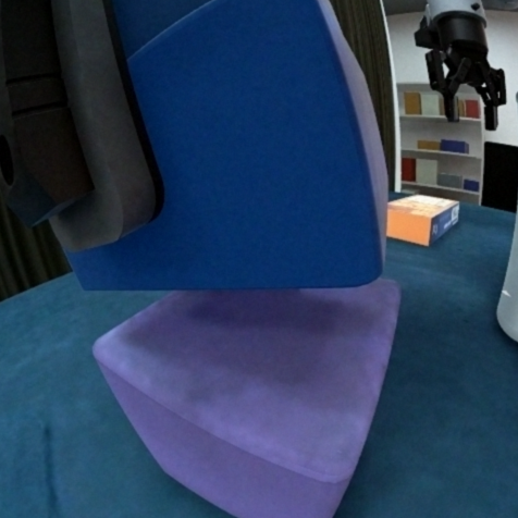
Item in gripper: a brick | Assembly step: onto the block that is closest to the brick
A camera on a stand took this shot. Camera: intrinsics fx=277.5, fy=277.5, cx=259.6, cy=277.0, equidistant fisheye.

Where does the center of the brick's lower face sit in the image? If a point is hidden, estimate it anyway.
[249, 220]

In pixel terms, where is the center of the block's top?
[259, 310]

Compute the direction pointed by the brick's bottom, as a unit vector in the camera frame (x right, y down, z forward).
[0.27, 0.87, 0.41]

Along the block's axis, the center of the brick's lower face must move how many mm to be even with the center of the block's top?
24.2 mm

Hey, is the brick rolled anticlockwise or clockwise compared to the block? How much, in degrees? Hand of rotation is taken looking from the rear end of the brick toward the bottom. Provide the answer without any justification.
Anticlockwise, 4 degrees

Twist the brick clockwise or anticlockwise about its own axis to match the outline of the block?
Clockwise

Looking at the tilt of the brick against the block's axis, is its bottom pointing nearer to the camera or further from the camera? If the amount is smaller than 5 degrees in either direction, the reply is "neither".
neither

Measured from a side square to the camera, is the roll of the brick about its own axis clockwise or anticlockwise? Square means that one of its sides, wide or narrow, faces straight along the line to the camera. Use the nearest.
Clockwise

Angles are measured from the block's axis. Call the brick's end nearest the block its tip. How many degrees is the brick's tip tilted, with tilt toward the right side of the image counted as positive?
11°

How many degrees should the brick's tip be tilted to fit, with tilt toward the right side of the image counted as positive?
-11°

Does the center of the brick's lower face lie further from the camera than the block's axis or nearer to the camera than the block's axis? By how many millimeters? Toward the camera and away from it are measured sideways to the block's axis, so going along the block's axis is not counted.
Further, 1.2 mm

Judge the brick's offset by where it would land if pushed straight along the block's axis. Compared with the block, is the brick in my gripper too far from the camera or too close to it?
It's too far from the camera.
